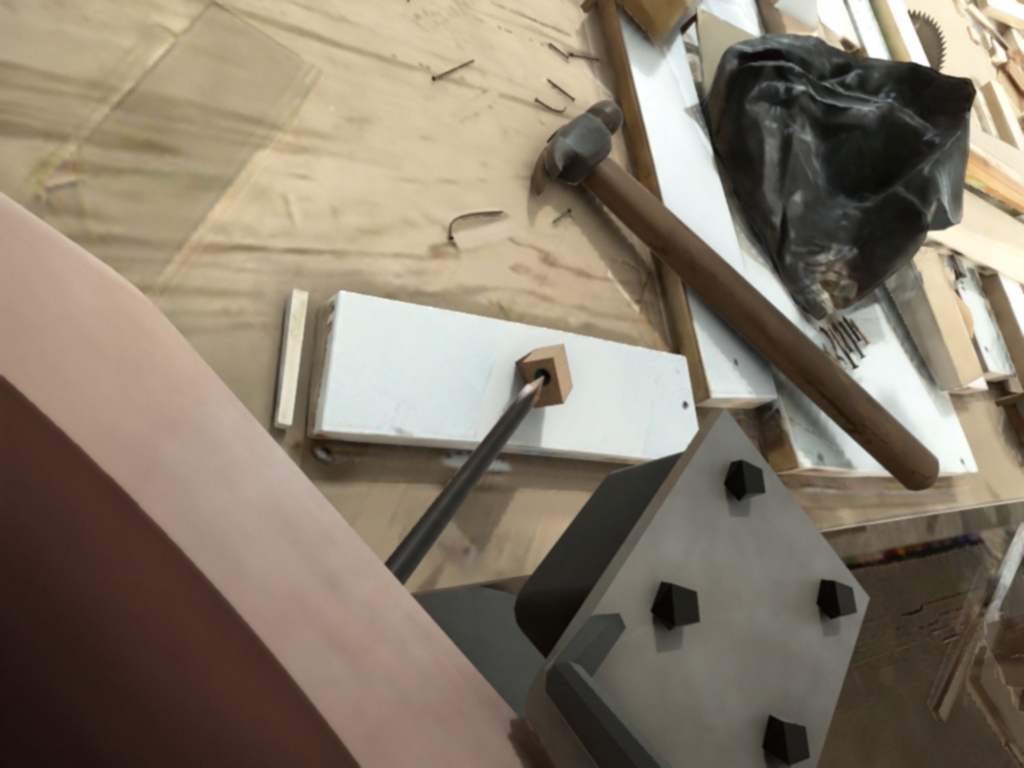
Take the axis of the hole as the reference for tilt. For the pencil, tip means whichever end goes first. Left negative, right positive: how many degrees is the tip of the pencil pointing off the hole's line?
8°
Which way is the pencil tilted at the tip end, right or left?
Right
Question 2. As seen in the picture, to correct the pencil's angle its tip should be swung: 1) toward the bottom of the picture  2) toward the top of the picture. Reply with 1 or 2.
1
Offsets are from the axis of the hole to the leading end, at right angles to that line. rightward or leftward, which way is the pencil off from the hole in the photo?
rightward
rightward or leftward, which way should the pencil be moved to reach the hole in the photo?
leftward
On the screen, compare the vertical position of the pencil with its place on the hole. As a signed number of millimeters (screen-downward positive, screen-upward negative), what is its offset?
-2.4 mm
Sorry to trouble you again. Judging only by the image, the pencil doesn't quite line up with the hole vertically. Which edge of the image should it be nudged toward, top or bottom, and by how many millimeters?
Bottom, 2.4 mm
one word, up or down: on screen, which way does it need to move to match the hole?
down
